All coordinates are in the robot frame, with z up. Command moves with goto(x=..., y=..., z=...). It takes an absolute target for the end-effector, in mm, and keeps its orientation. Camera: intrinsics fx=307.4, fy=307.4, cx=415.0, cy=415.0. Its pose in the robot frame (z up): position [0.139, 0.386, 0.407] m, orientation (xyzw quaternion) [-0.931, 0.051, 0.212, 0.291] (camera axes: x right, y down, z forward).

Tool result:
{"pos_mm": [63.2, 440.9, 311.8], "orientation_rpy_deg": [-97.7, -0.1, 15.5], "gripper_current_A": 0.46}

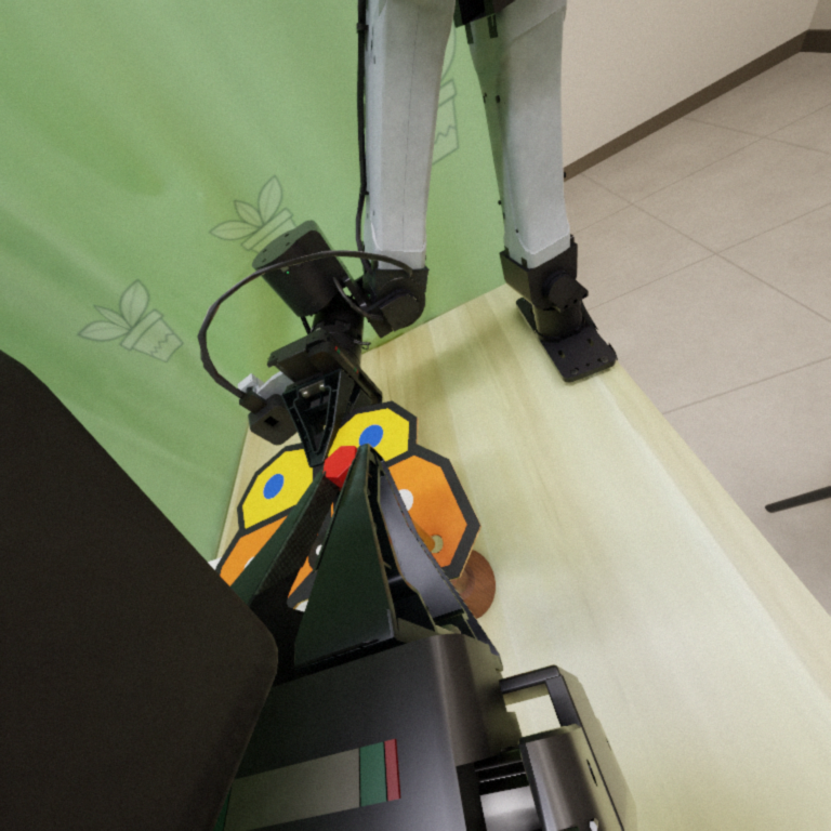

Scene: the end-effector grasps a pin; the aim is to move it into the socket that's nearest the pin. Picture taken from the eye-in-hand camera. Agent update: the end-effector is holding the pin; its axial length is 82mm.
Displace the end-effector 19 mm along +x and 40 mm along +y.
goto(x=82.2, y=480.9, z=311.8)
